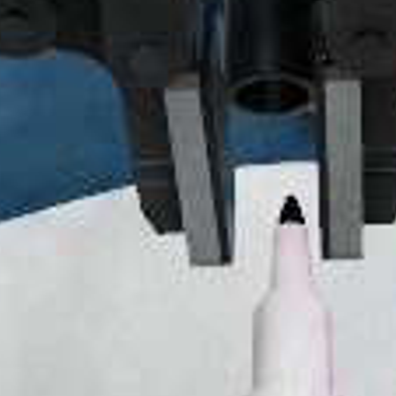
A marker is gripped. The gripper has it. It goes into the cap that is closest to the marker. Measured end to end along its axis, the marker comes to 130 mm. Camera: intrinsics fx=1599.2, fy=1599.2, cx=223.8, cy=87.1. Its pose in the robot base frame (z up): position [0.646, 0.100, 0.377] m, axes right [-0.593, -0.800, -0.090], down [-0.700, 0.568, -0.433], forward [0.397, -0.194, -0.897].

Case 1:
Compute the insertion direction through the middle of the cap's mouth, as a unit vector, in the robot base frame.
[0.81, -0.59, -0.02]
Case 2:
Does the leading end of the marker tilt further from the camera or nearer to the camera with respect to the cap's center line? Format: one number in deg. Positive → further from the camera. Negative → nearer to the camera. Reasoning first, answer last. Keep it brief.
Leading end at (291, 196)
30 mm back along its center line: (292, 376)
If it were straight, that would be at (296, 383)
The difference has a component of 6.0 px nearer to the camera
At about 1.97 px/mm, that's 6.0 / 1.97 = 3.0 mm
Its back end leans asin(3.0 / 30) = 6° that way, so its leading end points further from the camera
Answer: 6
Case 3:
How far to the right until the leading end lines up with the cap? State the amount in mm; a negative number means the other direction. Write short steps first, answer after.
Leading end at (291, 196), cap at (272, 96)
Gap along the axis ≈ 19.0 mm
Pushed straight in, it lands at (288, 88)
Its miss has a component of 16.5 px to the right
Scale that way ≈ 6.15 px/mm
Offset = 16.5 / 6.15 = 2.7 mm
Answer: -2.7
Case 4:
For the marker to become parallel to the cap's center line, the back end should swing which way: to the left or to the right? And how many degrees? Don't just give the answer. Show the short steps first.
Leading end at (291, 196)
30 mm back along its center line: (292, 376)
If it were straight, that would be at (296, 383)
The difference has a component of 3.9 px to the left
At about 6.8 px/mm, that's 3.9 / 6.8 = 0.6 mm
Its back end leans asin(0.6 / 30) = 1° that way, so its leading end points to the right
Answer: right, 1 degree
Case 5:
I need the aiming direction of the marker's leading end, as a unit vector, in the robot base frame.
[0.79, -0.60, -0.12]
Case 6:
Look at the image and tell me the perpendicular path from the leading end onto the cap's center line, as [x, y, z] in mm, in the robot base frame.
[1.6, 2.3, -2.6]
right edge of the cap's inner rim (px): (310, 95)
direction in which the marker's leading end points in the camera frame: [0.02, -0.84, 0.54]
